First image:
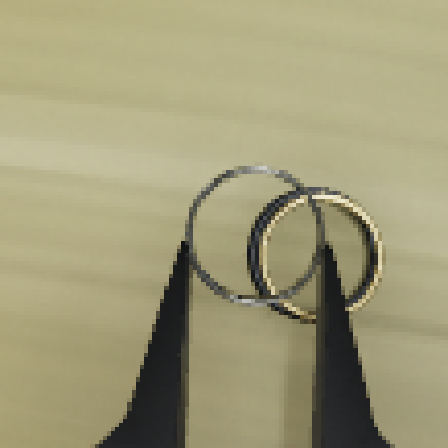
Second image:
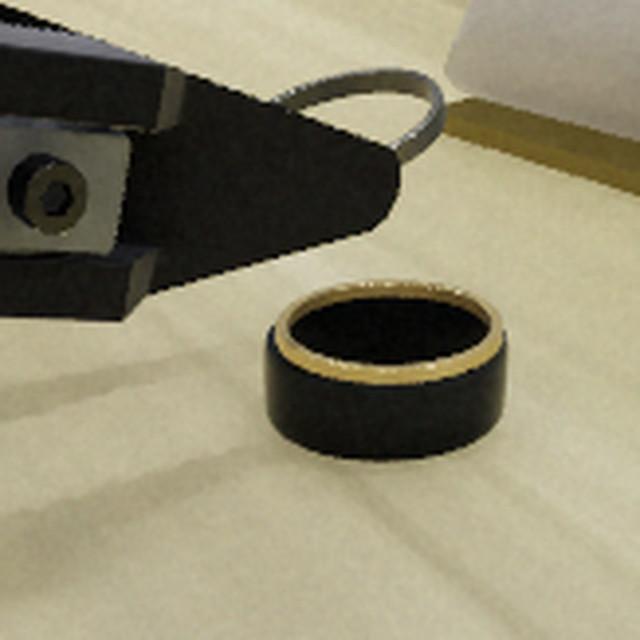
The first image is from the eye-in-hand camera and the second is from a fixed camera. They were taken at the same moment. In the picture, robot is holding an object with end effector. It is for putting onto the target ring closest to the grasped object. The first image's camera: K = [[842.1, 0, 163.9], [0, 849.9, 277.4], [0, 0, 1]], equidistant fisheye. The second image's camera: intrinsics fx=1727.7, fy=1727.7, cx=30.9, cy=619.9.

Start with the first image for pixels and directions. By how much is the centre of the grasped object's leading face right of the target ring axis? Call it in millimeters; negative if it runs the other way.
-11.5
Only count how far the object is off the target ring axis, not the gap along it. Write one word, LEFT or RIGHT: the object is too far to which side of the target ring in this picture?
LEFT
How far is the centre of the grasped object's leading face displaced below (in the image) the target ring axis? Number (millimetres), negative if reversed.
-2.7
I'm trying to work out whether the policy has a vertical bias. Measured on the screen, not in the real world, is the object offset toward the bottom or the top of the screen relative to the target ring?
Top
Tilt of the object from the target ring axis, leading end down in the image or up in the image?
Up
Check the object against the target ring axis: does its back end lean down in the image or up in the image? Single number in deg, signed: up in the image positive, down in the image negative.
-14.0
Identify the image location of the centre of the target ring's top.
(322, 256)
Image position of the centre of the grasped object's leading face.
(255, 234)
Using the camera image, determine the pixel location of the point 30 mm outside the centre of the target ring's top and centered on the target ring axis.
(343, 245)
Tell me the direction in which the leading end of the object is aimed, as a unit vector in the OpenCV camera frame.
[0.11, -0.22, 0.97]
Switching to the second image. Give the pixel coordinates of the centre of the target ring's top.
(388, 320)
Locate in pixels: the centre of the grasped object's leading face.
(337, 142)
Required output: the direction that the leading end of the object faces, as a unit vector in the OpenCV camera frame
[0.31, 0.74, 0.59]
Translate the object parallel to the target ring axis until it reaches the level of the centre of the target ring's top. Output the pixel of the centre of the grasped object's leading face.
(337, 278)
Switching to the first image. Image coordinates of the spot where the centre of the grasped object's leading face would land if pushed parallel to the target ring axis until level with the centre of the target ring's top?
(254, 240)
